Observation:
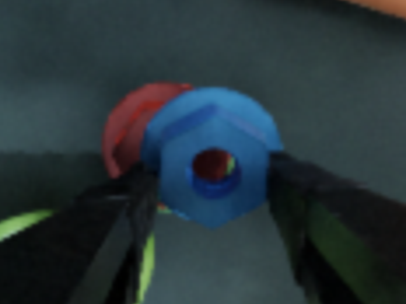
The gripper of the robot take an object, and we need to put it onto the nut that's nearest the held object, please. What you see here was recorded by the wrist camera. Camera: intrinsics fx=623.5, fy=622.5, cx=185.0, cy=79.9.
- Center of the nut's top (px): (166, 158)
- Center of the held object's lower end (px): (210, 154)
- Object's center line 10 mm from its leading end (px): (213, 169)
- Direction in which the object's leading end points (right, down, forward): [-0.01, -0.22, 0.98]
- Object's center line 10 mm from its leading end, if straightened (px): (214, 166)
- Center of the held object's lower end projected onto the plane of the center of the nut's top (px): (210, 153)
